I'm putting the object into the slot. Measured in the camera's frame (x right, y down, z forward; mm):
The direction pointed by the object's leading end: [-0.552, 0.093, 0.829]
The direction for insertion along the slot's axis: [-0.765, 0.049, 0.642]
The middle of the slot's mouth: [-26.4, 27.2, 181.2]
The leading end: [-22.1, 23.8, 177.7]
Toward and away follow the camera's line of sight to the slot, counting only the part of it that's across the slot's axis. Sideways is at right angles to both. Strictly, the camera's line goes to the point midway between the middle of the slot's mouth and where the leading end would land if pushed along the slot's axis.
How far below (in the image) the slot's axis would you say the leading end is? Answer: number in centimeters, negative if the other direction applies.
-0.30

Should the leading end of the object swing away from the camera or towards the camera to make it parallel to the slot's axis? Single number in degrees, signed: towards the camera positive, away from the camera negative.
17

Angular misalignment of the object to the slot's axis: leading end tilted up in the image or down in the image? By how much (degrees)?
0 deg
